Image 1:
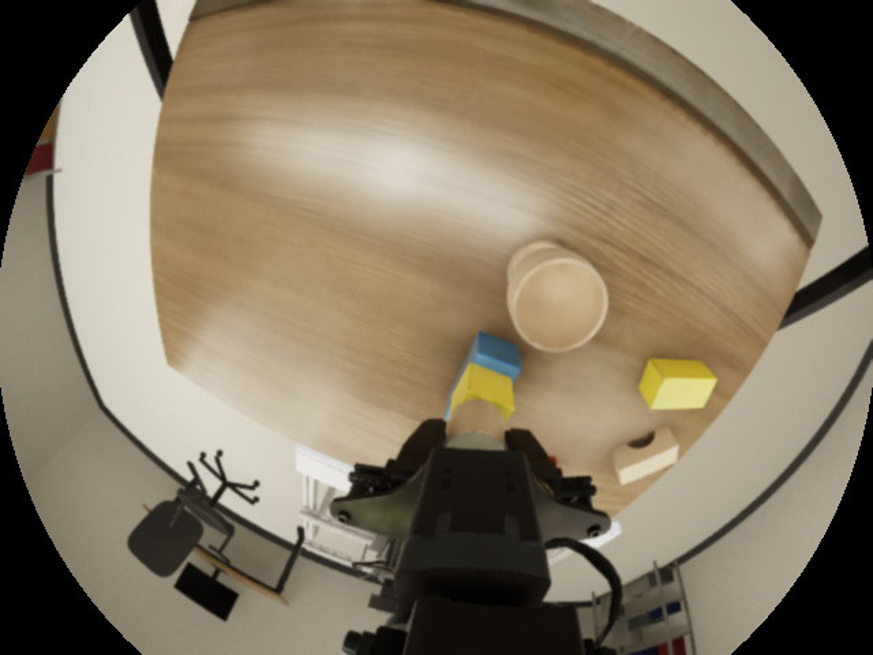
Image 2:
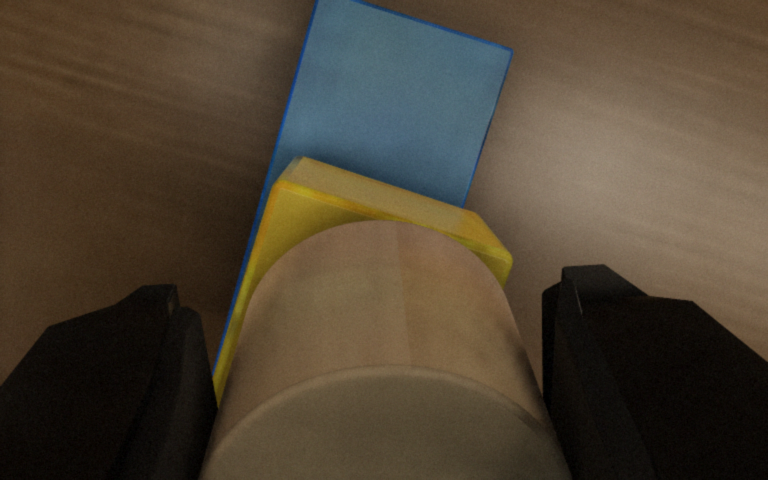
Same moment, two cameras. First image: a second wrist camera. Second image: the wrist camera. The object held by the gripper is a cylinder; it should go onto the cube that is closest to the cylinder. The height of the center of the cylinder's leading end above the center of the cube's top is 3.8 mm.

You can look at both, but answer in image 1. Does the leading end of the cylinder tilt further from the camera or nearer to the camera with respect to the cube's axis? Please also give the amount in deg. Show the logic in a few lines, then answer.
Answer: If it were straight, the cylinder would be seen about 44° from end-on
It's seen about 34° from end-on
Its rear end leans 44 - 34 = 10° nearer to the camera, so its leading end points further from the camera
Answer: further, 10°

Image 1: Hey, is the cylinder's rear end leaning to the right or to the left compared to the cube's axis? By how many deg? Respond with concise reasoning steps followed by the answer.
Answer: Leading end at [475, 422]
20 mm back along its center line: [474, 443]
If it were straight, that would be at [473, 448]
The difference has a component of 0.7 px to the right
At about 1.98 px/mm, that's 0.7 / 1.98 = 0.4 mm
Its rear end leans asin(0.4 / 20) = 1° that way, so its leading end points to the left
Answer: right, 1°
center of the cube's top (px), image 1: [480, 417]
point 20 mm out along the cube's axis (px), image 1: [478, 443]
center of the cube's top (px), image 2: [357, 334]
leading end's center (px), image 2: [378, 343]
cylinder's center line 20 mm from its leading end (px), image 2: [383, 456]
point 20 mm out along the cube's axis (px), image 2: [357, 404]
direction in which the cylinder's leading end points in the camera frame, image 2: [-0.03, -0.37, 0.93]
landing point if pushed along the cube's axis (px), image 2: [378, 332]
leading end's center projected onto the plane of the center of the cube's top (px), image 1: [476, 417]
